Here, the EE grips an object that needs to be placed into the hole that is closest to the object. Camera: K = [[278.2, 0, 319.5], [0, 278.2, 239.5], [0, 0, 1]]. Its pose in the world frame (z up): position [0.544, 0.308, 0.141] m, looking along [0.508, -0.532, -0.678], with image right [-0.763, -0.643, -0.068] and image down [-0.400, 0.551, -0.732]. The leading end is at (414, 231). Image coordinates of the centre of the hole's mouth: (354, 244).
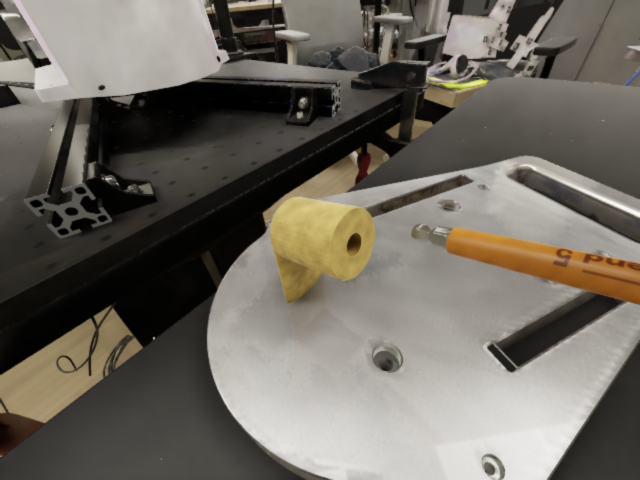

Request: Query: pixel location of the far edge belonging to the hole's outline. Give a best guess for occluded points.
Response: (360, 245)

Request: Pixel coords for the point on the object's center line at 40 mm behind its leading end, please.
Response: (587, 271)

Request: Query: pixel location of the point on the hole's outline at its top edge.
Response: (357, 233)

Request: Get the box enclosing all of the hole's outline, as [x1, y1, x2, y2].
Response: [346, 233, 361, 256]

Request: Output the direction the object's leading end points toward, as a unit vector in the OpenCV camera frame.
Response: [-0.66, -0.23, 0.71]

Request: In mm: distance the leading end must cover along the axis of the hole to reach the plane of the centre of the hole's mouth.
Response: 21 mm

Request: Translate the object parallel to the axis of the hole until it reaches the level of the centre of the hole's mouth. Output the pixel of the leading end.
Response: (358, 220)

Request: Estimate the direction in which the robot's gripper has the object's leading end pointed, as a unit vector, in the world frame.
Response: [0.96, -0.08, -0.27]

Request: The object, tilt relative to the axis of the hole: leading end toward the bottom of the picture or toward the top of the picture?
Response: Up

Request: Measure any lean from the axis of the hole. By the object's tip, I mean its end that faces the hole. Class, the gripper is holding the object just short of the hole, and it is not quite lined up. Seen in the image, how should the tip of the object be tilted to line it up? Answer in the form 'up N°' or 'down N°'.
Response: down 1.8°

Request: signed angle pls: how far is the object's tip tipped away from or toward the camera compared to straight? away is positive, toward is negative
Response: +4.7°

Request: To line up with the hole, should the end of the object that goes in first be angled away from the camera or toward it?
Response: toward

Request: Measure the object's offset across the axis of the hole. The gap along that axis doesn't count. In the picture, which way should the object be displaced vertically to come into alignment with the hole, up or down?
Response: Down

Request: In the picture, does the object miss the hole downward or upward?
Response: It misses upward in the picture.

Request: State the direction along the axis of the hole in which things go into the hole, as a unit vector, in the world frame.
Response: [0.97, 0.00, -0.24]

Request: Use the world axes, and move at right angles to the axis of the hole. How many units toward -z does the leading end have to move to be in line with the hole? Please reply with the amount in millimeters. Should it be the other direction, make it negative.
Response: 8

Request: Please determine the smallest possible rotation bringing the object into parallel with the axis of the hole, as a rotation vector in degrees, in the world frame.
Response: [1, -2, 5]
